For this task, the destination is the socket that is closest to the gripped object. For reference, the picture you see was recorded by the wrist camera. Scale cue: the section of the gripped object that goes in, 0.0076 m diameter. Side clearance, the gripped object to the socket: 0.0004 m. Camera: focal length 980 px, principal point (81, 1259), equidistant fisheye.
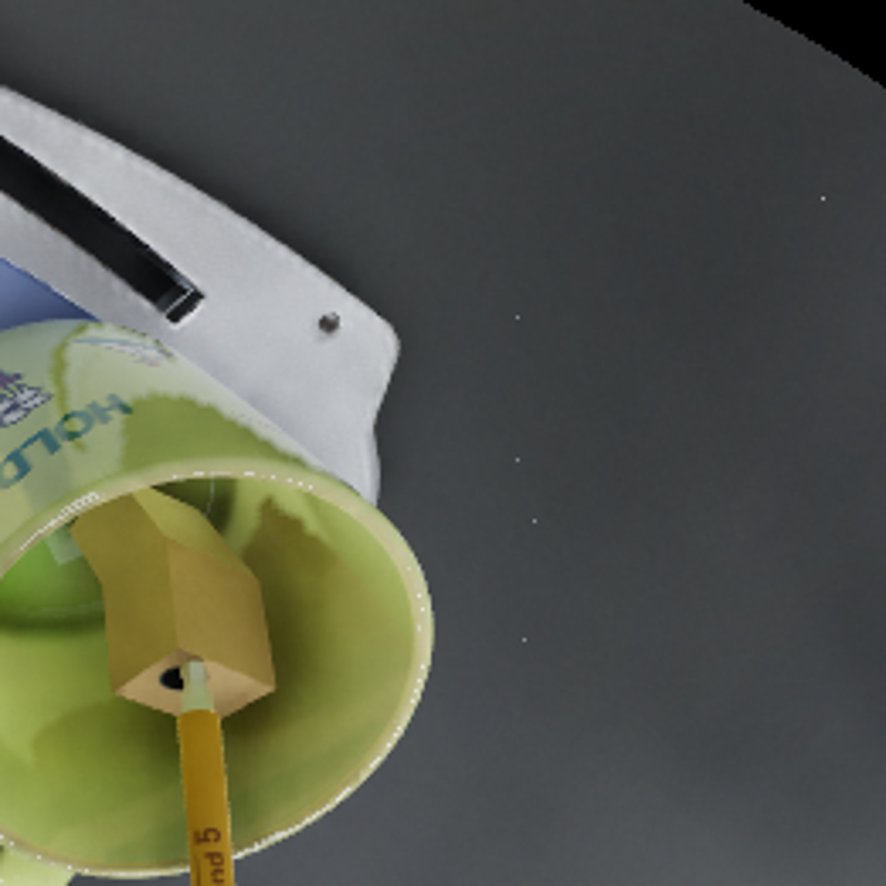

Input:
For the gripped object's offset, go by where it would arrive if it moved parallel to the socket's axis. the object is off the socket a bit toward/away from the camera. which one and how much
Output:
toward, 7.8 mm
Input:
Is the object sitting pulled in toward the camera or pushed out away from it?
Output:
Pulled in toward the camera, 7.8 mm.
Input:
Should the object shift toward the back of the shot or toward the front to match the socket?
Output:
Toward the back
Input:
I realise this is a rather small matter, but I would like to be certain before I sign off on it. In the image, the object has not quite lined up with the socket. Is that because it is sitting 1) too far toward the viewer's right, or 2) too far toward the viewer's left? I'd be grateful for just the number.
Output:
1
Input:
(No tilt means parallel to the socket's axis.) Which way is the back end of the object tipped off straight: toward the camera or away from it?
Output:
The back end is tipped away from the camera.
